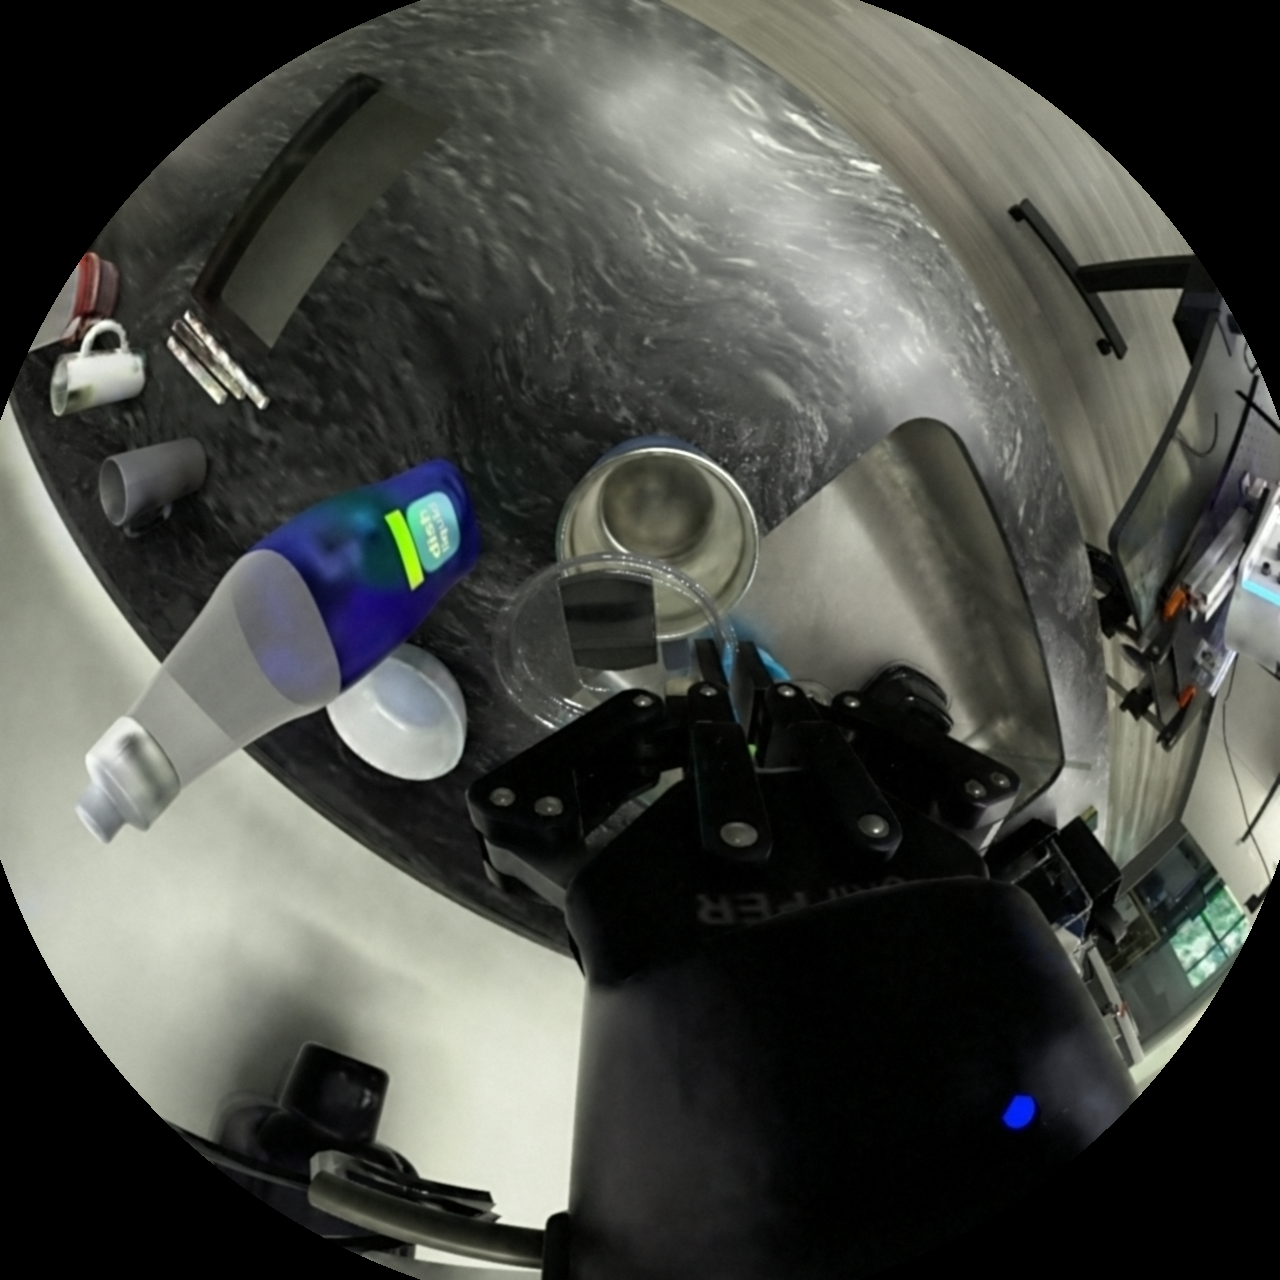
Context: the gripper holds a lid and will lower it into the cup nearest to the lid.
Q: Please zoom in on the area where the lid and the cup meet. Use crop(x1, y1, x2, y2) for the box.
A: crop(410, 280, 940, 810)
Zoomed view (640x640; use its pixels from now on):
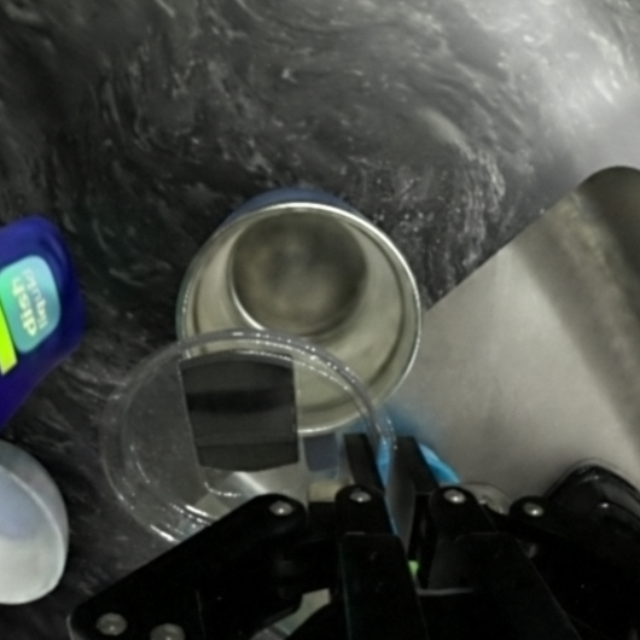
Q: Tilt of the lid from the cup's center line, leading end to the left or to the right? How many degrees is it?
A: 0°
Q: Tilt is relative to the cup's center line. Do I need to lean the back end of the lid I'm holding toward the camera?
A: Yes.
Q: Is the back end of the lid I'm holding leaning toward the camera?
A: No.
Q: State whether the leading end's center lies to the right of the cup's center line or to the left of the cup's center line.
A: Left
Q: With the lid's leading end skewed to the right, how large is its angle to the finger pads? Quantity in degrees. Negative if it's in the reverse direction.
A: +1
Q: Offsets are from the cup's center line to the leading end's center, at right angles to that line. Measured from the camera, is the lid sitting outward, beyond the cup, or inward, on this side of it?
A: Outward
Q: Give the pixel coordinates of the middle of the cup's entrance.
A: (300, 326)
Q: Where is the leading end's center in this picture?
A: (249, 437)
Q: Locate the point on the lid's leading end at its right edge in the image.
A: (373, 442)
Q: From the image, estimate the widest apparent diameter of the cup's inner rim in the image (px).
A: 231 px
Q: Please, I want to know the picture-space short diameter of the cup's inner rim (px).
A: 219 px
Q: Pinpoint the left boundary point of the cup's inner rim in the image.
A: (183, 323)
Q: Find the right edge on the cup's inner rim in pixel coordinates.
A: (415, 333)
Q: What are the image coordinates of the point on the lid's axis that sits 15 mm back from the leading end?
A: (245, 468)
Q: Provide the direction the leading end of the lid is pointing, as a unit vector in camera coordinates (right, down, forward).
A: [0.03, -0.62, 0.79]
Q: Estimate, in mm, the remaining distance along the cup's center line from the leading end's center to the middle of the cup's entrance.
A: 34.9 mm
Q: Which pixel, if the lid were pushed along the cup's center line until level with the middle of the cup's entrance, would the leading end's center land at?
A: (254, 393)
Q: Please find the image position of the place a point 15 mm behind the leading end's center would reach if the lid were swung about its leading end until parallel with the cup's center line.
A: (246, 461)
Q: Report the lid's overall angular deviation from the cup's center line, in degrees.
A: 10°
